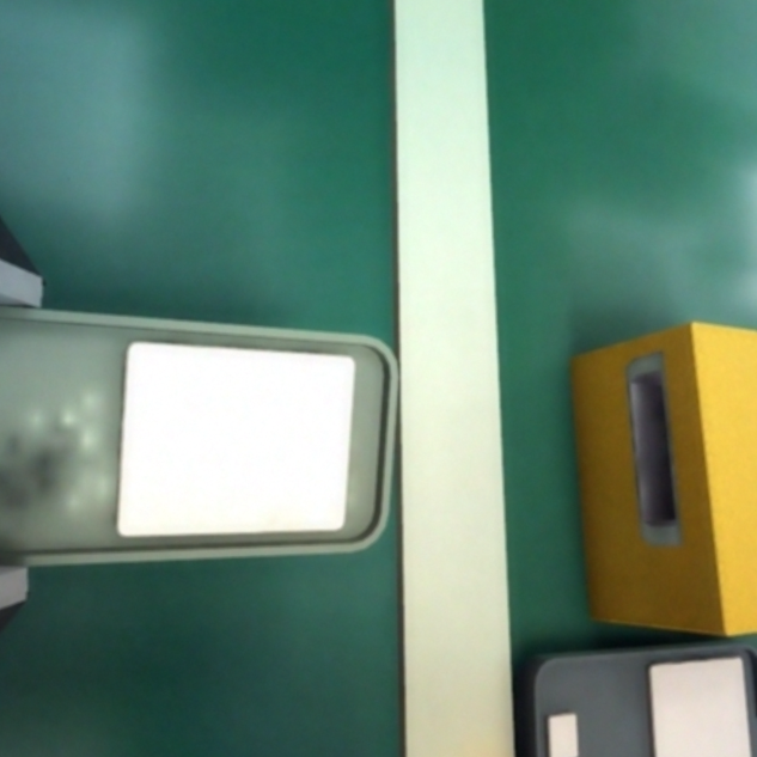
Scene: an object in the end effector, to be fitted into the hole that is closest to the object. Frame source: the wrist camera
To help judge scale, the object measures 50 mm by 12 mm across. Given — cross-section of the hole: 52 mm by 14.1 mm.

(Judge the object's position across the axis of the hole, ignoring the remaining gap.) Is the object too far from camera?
No
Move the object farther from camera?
Yes
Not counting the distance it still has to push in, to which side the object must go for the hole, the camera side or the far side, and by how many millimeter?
To the far side, 24 mm.
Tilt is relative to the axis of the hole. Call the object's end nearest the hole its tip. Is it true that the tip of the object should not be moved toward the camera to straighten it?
Yes
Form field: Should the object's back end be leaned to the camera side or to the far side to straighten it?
The back end should be leaned 4° to the camera side.
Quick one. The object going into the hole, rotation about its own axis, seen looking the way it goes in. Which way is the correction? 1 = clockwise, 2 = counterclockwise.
2
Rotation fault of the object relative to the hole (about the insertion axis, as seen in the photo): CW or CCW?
CW
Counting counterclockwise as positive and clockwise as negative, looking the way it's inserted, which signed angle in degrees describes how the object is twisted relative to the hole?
-14°
